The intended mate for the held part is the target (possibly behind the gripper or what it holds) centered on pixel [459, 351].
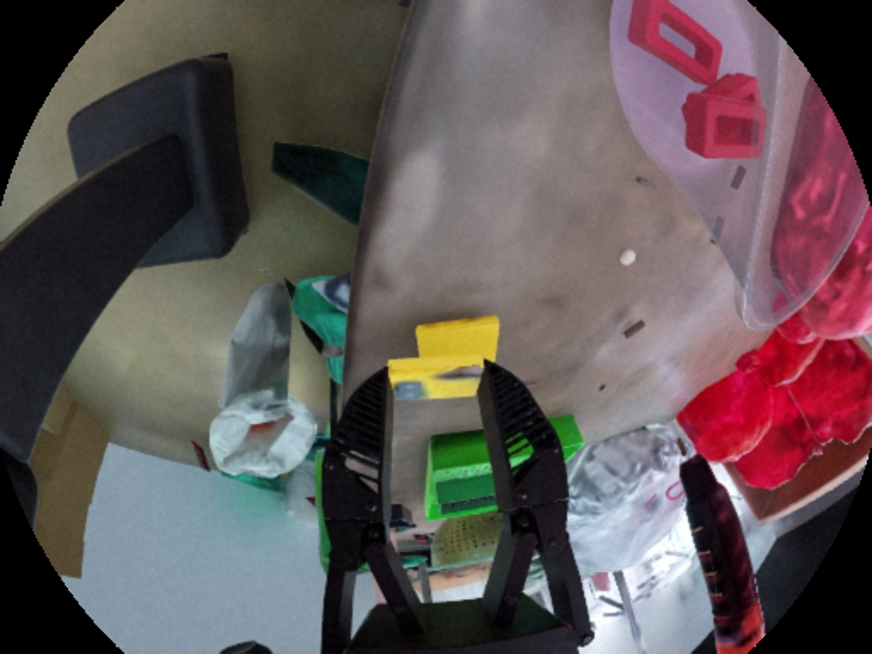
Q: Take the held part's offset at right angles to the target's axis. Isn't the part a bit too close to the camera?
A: Yes

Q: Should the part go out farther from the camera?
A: Yes

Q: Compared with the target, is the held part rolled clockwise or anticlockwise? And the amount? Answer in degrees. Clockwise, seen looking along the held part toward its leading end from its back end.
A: 2° clockwise

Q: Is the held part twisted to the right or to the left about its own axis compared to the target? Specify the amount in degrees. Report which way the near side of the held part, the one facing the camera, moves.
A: 2° right

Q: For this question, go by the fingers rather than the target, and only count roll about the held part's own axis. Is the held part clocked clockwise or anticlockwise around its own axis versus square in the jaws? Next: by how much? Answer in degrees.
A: 0°

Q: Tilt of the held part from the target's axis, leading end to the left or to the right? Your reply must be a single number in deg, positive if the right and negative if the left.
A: 6

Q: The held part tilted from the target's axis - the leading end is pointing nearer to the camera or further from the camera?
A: Nearer

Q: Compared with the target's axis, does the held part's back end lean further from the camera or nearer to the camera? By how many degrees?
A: 9° further

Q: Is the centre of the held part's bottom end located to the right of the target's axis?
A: No

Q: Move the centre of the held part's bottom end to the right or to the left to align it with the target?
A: Right

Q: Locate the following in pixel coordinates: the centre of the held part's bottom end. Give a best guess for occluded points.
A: (435, 372)

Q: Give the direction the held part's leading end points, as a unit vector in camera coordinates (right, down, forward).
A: [-0.06, -0.82, 0.57]

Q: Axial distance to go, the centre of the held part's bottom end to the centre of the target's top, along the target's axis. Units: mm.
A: 13.8 mm

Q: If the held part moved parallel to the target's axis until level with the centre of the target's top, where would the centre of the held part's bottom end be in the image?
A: (431, 350)

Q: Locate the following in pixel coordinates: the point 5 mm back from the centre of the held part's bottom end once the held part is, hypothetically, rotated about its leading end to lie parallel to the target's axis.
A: (436, 381)

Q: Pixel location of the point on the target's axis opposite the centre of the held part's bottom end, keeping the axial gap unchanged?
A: (464, 373)
